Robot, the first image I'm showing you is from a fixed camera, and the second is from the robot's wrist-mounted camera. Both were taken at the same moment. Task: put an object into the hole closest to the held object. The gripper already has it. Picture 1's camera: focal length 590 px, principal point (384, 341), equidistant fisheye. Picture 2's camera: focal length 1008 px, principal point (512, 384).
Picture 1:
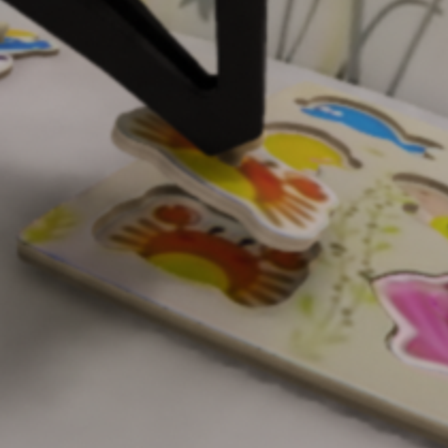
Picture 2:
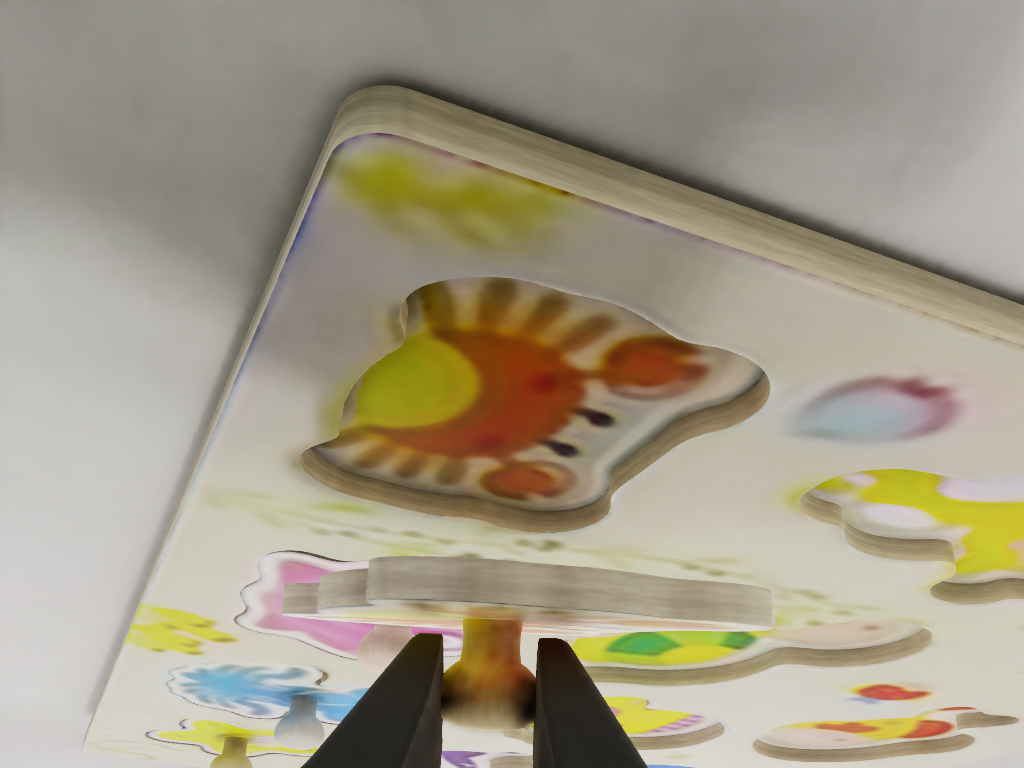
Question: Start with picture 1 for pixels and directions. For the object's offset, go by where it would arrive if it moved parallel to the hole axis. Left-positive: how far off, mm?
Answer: -2 mm

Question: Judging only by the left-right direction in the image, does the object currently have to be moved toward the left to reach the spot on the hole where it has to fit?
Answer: Yes

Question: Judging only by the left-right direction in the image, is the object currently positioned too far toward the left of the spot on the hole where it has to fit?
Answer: No

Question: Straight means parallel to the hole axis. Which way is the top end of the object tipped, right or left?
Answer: It's tipped right.

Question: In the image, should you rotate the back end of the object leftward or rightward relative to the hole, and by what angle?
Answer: Leftward, 15°

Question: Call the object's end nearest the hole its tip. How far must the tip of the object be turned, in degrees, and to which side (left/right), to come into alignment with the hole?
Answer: 15 degrees, right
